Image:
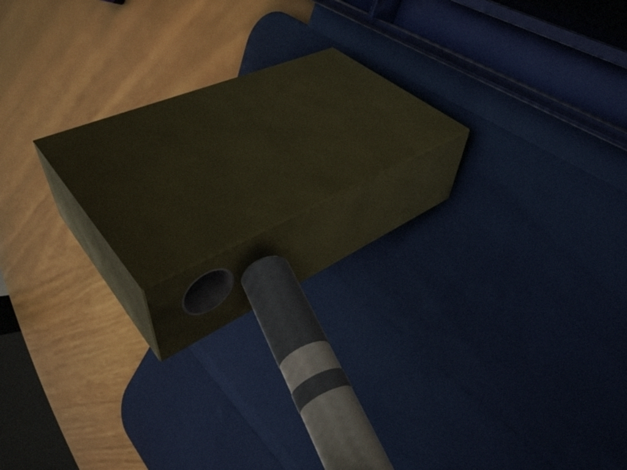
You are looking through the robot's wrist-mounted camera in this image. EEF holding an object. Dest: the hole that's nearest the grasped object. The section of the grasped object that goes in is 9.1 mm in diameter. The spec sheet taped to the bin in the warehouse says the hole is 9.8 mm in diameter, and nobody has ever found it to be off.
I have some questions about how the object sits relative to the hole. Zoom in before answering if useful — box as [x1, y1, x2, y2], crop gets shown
[100, 140, 420, 460]
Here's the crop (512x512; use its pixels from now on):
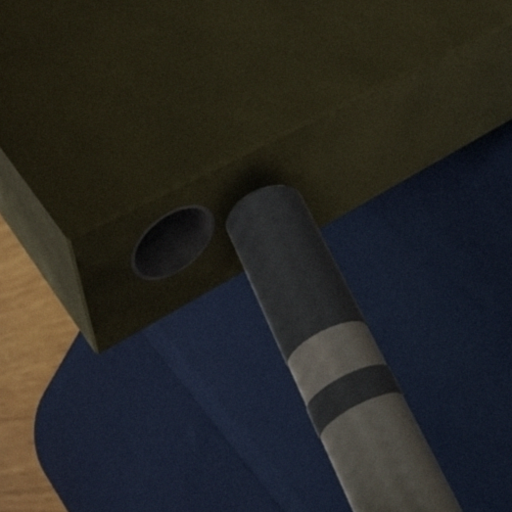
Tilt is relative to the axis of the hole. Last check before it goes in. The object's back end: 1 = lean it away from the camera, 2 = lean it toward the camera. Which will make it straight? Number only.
2
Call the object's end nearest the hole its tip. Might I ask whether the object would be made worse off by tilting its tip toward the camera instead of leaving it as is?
Yes
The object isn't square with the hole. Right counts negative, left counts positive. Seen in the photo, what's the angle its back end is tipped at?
15°
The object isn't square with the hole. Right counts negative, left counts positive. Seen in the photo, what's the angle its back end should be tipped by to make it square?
-15°
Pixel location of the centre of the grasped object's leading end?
x=261, y=207
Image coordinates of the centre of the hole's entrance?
x=174, y=243
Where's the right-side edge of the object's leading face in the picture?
x=297, y=188
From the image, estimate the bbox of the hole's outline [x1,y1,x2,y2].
[134, 208, 211, 277]
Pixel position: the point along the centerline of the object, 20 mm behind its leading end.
x=335, y=362
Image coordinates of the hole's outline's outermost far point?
x=191, y=260
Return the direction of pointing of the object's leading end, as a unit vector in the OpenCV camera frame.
[-0.42, -0.74, 0.53]
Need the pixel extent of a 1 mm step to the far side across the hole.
5.2
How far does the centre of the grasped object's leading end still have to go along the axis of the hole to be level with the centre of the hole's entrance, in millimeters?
3.5 mm
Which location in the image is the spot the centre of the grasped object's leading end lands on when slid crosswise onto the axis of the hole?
x=190, y=263
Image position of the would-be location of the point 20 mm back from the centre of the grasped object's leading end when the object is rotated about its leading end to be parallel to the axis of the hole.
x=377, y=329
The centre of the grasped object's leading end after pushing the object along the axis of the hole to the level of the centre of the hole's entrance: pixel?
x=244, y=189
